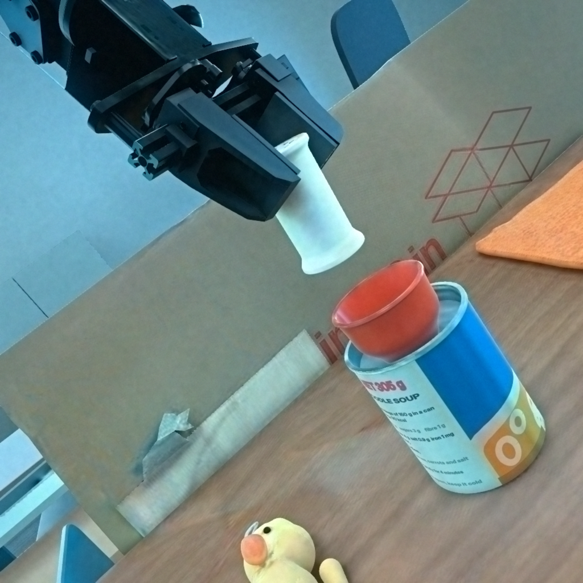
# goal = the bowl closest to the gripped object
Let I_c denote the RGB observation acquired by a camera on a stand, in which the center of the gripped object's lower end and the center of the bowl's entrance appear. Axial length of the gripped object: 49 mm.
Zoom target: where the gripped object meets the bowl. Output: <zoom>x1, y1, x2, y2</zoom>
<zoom>260, 180, 500, 420</zoom>
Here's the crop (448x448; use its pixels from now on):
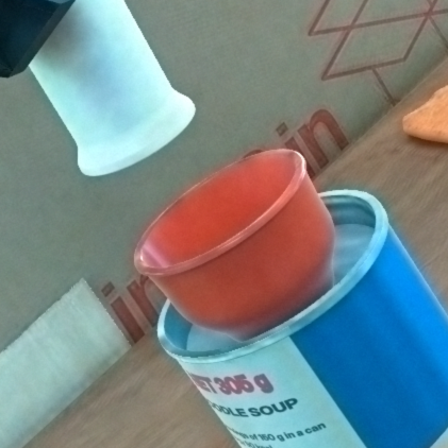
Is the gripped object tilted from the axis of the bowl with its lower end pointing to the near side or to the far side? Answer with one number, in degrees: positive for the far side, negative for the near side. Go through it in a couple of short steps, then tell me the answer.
Lower end at (137, 138)
30 mm back along its center line: (71, 25)
If it were straight, that would be at (61, 29)
The difference has a component of 1.1 px to the near side
At about 0.52 px/mm, that's 1.1 / 0.52 = 2.1 mm
Its back end leans asin(2.1 / 30) = 4° that way, so its lower end points to the far side
So: 4
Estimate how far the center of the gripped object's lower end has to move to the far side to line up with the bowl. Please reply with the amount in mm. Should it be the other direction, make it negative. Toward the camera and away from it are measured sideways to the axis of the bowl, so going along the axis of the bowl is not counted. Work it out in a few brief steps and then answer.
Lower end at (137, 138), bowl at (214, 207)
Gap along the axis ≈ 26.1 mm
Pushed straight in, it lands at (200, 228)
Its miss has a component of 8.4 px to the near side
Scale that way ≈ 1.45 px/mm
Offset = 8.4 / 1.45 = 5.8 mm
So: 5.8
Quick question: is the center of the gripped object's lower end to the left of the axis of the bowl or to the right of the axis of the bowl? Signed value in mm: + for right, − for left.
-5.5
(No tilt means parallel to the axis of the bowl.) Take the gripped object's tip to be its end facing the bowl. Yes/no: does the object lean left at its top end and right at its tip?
no
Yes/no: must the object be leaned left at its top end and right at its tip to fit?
yes
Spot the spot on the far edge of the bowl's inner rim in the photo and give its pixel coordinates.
(198, 185)
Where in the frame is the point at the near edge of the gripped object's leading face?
(148, 157)
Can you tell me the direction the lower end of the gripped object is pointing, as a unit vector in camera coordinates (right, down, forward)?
[0.51, 0.80, 0.33]
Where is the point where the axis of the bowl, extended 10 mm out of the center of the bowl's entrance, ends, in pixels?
(192, 174)
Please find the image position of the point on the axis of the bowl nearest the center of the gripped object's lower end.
(154, 119)
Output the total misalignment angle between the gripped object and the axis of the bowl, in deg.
6
